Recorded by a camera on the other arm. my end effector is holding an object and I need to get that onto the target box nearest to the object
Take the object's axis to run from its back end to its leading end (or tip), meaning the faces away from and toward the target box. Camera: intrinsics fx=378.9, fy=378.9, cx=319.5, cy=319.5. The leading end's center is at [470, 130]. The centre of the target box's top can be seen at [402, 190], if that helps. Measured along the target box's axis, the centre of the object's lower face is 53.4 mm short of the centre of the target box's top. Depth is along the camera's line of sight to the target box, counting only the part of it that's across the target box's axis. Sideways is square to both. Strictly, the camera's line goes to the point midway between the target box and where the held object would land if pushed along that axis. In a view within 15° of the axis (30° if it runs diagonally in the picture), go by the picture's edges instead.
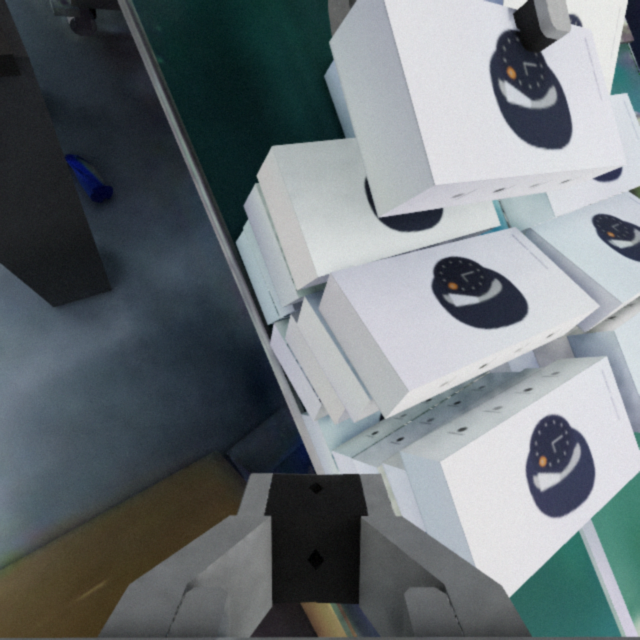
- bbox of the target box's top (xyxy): [271, 125, 500, 277]
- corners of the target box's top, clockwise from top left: [271, 144], [465, 125], [500, 225], [317, 277]
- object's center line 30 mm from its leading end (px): [522, 95]
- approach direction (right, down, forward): [-0.41, 0.15, 0.90]
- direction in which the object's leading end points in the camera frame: [-0.48, 0.12, 0.87]
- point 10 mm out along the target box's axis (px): [411, 183]
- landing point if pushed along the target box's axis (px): [409, 178]
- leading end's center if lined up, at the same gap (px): [463, 145]
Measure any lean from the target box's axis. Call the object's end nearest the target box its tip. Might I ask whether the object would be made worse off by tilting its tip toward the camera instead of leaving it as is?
Yes
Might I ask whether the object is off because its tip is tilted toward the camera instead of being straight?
Yes
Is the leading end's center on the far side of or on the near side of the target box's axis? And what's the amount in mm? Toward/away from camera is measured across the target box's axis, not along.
far side, 11.3 mm
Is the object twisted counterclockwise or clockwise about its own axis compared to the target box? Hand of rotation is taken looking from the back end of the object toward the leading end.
clockwise
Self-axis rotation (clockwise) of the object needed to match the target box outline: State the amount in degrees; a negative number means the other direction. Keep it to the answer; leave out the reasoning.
-2
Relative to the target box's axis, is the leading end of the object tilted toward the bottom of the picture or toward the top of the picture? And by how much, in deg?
up, 4°
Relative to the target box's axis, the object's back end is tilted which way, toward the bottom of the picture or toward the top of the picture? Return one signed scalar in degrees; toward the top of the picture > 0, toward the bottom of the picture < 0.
-4
